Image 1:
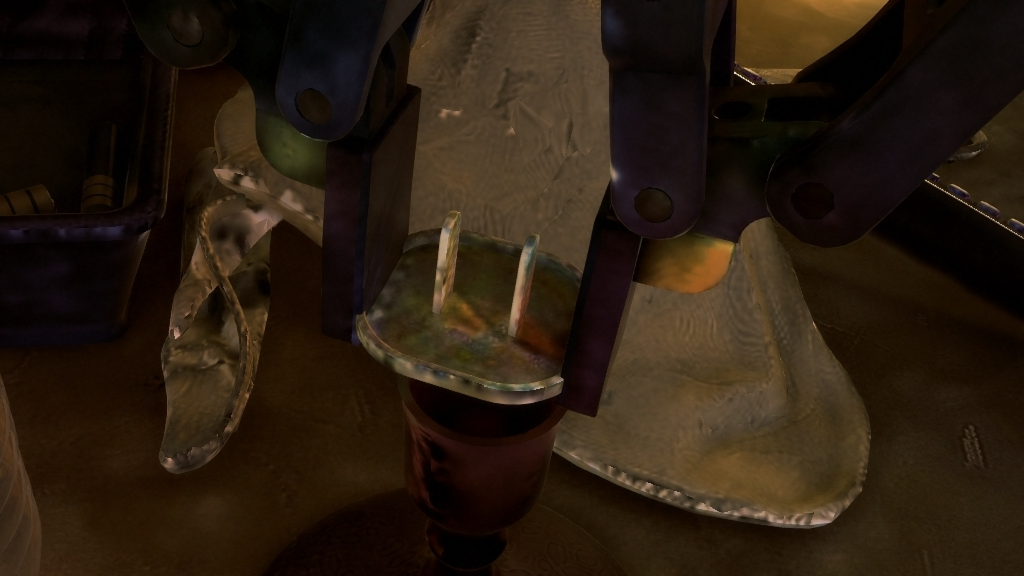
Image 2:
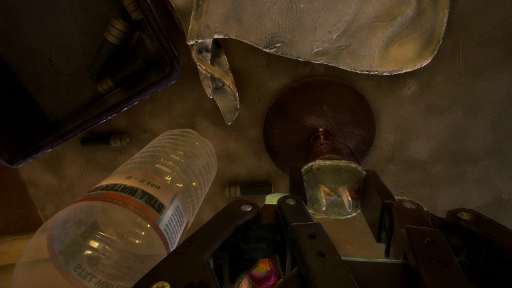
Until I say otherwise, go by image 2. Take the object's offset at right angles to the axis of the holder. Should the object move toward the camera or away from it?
away
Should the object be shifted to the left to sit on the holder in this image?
No
